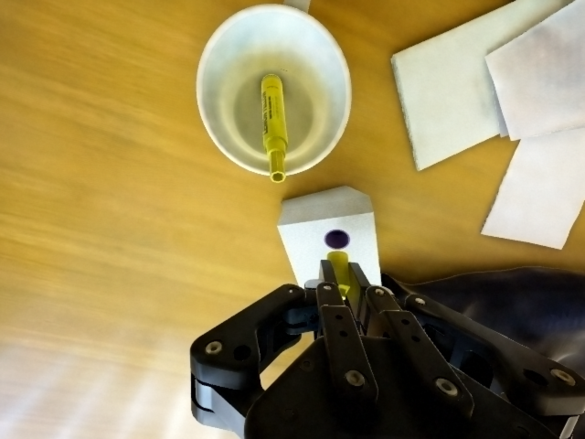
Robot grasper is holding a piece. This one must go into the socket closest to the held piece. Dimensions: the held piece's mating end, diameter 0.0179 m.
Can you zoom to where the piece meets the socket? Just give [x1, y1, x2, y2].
[280, 190, 380, 290]
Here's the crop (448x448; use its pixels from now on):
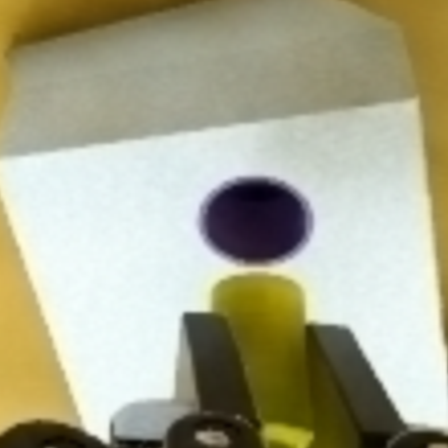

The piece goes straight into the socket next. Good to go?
No. Tilt the piece's rear end 21 degrees to the near side, pivoting on its leading end. Move the piece 0.17 cm to the far side. Then push it straight in.

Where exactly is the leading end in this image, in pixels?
[256, 294]

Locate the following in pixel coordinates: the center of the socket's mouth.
[255, 222]

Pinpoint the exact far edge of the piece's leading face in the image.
[256, 316]

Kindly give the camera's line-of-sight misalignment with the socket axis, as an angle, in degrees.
38 degrees

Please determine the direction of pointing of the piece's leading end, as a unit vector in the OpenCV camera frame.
[0.08, -0.80, 0.59]

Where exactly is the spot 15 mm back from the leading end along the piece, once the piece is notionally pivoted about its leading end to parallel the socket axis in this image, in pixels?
[257, 359]

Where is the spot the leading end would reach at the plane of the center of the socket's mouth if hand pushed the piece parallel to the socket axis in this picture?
[256, 215]

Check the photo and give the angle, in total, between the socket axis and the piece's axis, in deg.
21 degrees
